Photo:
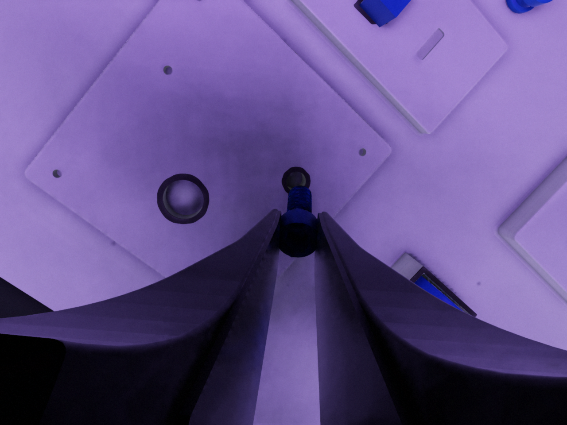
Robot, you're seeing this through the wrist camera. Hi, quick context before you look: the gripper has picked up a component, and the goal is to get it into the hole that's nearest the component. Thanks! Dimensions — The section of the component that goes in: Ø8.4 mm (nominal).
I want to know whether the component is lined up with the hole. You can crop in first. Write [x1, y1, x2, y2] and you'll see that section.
[240, 150, 350, 260]
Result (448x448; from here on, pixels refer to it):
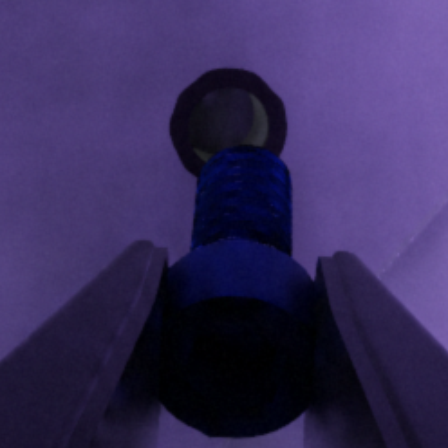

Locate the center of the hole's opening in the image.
(228, 128)

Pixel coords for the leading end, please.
(244, 183)

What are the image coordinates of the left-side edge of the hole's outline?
(187, 129)

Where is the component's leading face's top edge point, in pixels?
(244, 140)

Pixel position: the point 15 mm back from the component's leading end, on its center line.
(239, 274)

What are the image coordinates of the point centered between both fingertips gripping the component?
(231, 285)

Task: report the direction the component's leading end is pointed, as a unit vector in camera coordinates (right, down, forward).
[0.06, -0.52, 0.85]

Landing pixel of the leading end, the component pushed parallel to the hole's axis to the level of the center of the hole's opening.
(196, 127)

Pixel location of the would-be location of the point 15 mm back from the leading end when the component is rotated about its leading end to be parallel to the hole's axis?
(275, 219)

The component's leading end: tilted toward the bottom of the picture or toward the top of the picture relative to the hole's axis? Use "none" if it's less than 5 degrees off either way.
up

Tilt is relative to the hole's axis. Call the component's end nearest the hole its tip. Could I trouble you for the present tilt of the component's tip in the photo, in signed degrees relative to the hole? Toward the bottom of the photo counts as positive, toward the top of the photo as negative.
-18°
